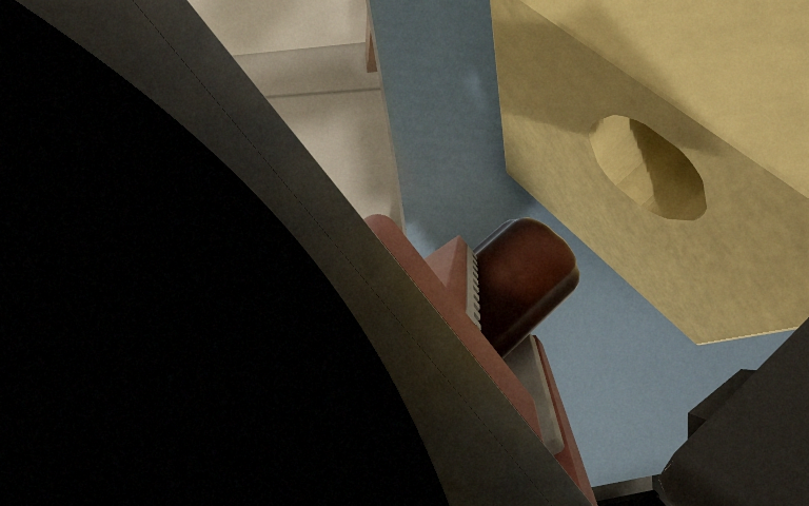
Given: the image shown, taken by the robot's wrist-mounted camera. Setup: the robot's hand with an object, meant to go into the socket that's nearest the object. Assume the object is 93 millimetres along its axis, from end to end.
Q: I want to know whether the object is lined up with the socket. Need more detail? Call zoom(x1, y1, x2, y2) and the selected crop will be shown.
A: zoom(440, 40, 750, 350)
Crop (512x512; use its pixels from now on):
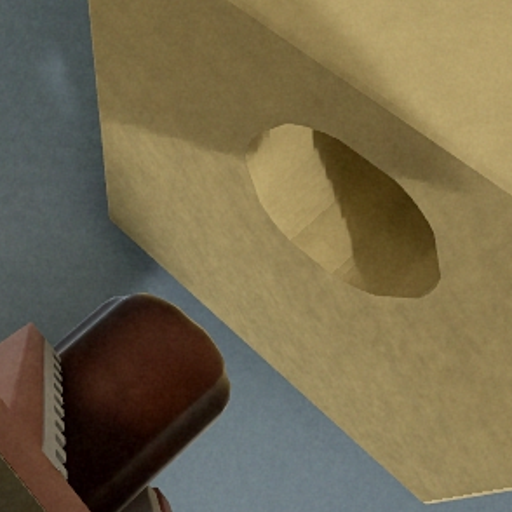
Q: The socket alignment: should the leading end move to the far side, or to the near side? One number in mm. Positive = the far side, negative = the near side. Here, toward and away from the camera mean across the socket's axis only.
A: -19.9
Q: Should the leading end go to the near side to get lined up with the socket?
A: yes
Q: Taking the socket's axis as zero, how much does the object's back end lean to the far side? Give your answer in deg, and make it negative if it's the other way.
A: -11
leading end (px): (181, 339)
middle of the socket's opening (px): (334, 215)
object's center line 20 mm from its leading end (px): (95, 416)
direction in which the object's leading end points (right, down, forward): [0.76, -0.63, 0.17]
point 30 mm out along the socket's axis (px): (172, 358)
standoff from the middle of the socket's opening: 22.6 mm
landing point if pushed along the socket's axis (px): (284, 249)
